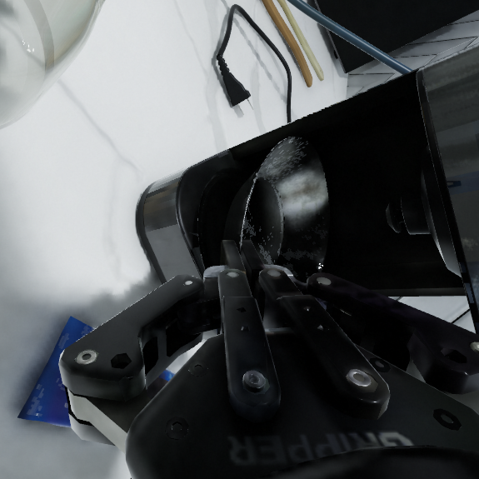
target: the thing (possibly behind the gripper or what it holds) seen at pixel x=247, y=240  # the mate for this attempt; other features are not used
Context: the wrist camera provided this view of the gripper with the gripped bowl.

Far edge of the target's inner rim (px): [280, 234]
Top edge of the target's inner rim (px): [233, 168]
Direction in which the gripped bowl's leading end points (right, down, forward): [-0.73, -0.10, 0.68]
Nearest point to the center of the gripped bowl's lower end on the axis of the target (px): [264, 237]
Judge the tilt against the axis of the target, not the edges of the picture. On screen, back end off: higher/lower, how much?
Lower, 15°
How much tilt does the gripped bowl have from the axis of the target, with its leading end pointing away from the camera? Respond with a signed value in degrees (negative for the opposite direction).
1
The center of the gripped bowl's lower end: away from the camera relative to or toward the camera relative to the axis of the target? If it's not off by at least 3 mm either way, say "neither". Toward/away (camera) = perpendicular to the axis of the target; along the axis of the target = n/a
Toward
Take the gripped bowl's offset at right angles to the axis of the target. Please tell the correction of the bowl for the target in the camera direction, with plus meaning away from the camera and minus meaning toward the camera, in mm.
+11 mm
